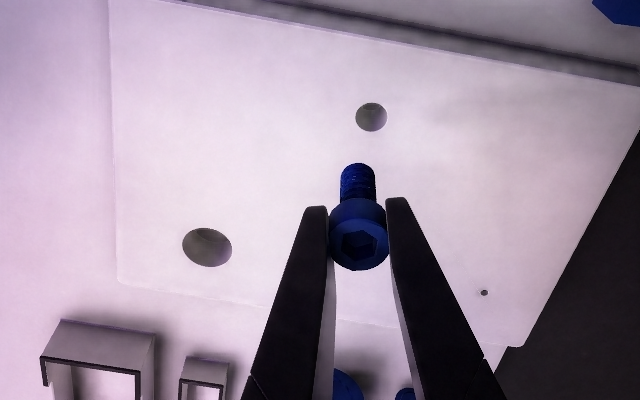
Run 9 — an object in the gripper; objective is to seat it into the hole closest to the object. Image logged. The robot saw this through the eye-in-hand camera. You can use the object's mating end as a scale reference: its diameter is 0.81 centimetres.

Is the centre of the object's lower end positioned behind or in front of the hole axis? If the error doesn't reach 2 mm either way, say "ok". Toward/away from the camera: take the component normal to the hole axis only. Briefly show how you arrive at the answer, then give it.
Leading end at (357, 176), hole at (371, 117)
Gap along the axis ≈ 35.7 mm
Pushed straight in, it lands at (357, 109)
Its miss has a component of 8.0 px toward the viewer
Scale that way ≈ 3.17 px/mm
Offset = 8.0 / 3.17 = 2.5 mm
Answer: in front
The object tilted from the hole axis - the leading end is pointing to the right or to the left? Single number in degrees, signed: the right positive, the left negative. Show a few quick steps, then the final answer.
Leading end at (357, 176)
20 mm back along its center line: (358, 222)
If it were straight, that would be at (357, 228)
The difference has a component of 1.0 px to the right
At about 4.84 px/mm, that's 1.0 / 4.84 = 0.2 mm
Its back end leans asin(0.2 / 20) = 1° that way, so its leading end points to the left
Answer: -1
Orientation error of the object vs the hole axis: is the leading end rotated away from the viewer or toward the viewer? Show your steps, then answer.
If it were straight, the object would be seen about 32° from end-on
It's seen about 28° from end-on
Its back end leans 32 - 28 = 4° toward the viewer, so its leading end points away from the viewer
Answer: away
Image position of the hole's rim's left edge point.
(355, 117)
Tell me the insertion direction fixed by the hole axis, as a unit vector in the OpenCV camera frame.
[0.05, -0.57, 0.82]
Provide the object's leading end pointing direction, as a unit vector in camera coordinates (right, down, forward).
[0.05, -0.51, 0.86]
